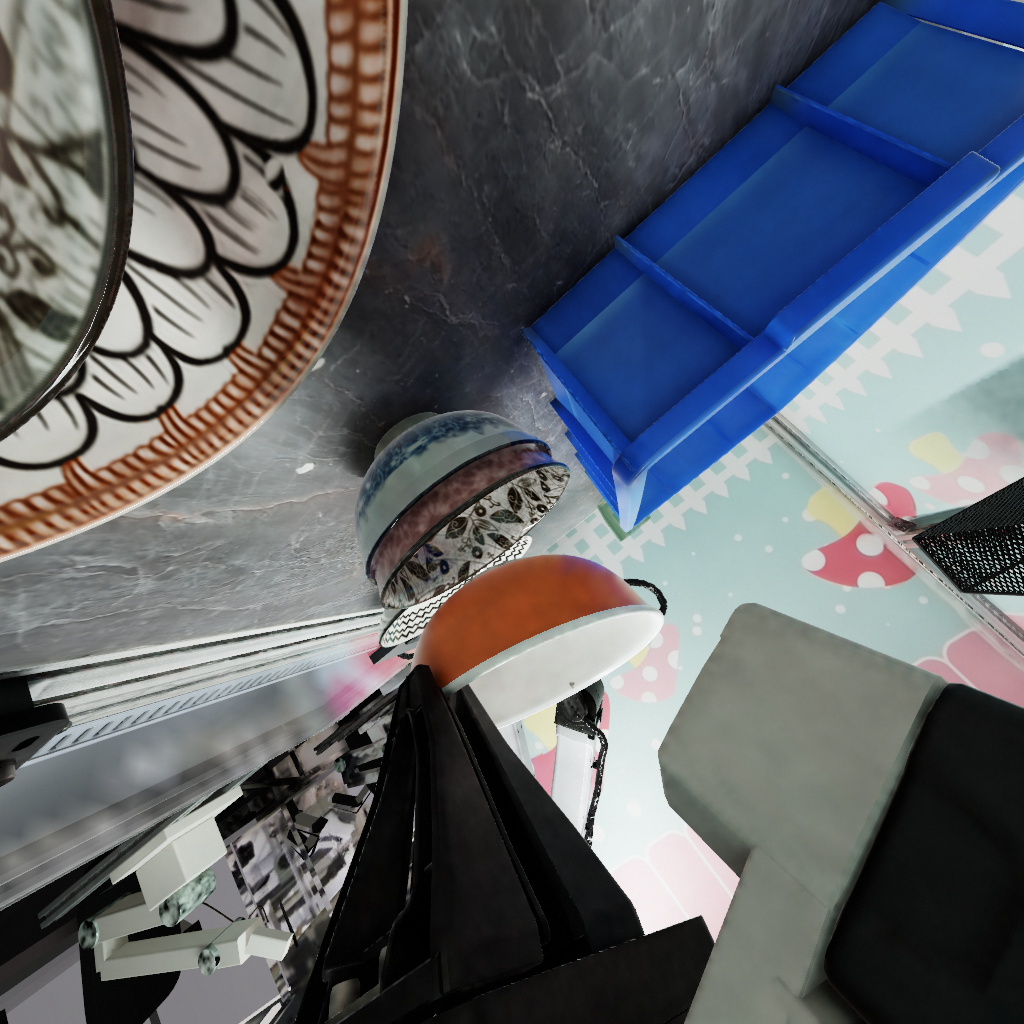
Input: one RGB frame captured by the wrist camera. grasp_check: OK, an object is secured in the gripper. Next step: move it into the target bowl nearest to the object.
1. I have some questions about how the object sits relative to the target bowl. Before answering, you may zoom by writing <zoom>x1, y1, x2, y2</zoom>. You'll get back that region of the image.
<zoom>280, 440, 620, 780</zoom>
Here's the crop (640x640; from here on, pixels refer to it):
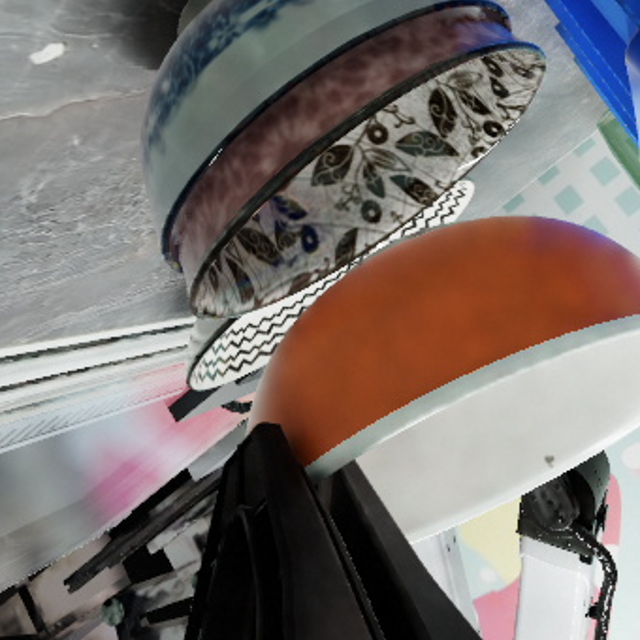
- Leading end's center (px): (419, 278)
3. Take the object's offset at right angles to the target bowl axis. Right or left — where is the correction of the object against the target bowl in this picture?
Right
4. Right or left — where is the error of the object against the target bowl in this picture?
Left
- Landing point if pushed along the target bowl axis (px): (364, 202)
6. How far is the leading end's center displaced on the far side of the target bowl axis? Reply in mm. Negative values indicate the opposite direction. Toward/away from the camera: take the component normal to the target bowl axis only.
-1.7
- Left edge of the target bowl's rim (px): (215, 314)
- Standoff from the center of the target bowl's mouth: 26.0 mm
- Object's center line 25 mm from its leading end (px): (456, 362)
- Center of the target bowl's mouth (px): (383, 190)
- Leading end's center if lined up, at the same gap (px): (438, 265)
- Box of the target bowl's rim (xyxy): [201, 51, 540, 313]
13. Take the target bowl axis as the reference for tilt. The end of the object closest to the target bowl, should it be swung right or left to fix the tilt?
It should be swung left.
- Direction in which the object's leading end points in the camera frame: [-0.38, -0.73, 0.57]
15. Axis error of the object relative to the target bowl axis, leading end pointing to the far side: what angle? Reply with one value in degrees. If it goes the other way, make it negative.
18
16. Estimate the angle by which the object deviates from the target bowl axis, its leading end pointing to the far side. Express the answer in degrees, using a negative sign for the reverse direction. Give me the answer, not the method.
18
